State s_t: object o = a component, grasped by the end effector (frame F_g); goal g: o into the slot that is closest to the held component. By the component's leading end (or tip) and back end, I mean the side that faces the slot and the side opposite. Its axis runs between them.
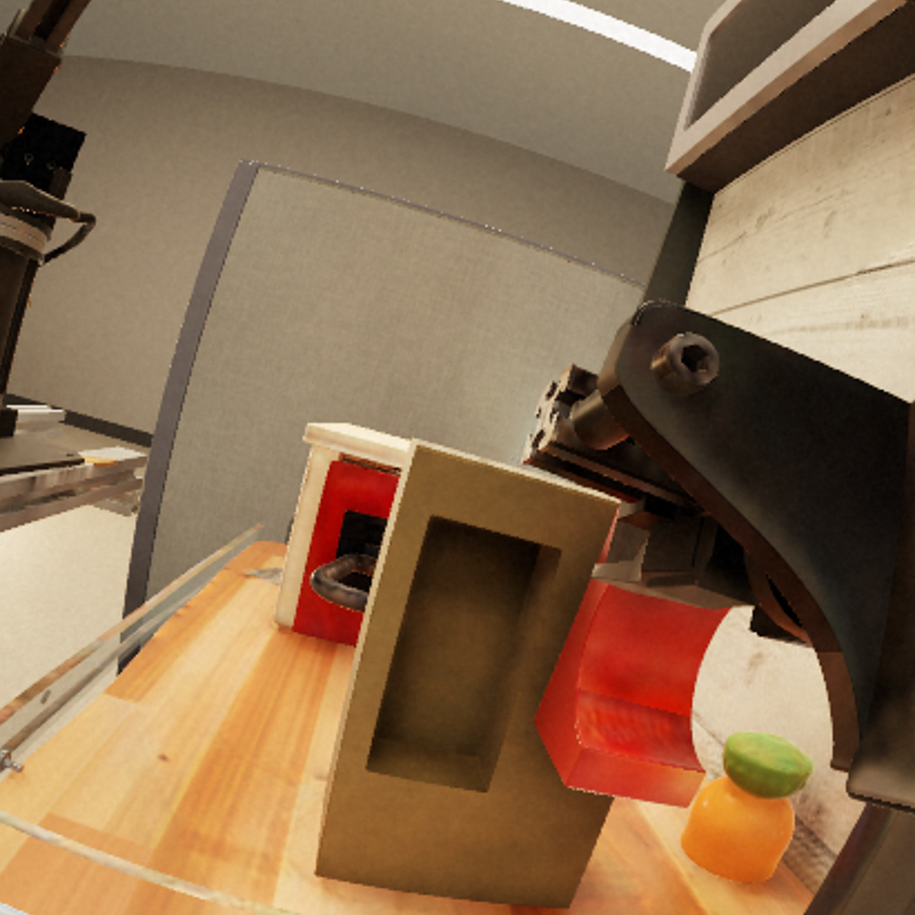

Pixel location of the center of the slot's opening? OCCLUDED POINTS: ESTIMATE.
(459, 665)
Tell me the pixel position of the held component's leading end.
(636, 620)
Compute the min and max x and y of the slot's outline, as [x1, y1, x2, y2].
[364, 514, 563, 793]
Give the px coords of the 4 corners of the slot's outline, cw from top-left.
(430, 514), (563, 549), (487, 793), (364, 770)
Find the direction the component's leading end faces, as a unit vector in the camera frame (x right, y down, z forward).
[-0.22, -0.15, 0.96]
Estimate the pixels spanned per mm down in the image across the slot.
4.2
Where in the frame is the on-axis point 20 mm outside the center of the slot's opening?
(470, 703)
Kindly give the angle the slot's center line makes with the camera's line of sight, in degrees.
22.3
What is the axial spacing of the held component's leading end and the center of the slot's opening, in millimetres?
1.1
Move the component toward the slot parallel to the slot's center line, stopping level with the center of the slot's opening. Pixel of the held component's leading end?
(634, 618)
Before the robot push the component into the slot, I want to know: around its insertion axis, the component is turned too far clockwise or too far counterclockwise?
Too far clockwise
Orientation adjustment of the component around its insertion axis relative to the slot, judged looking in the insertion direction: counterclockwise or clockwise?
counterclockwise
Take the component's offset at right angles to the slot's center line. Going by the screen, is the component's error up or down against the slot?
The error is up on the screen.
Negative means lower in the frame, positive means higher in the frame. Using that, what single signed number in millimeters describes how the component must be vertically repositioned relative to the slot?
-8.0 mm
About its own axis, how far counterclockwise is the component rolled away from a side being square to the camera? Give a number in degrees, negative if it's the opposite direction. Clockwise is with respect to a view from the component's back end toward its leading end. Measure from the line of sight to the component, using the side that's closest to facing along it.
20.6
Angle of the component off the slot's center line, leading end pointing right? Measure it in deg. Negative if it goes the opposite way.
0.1
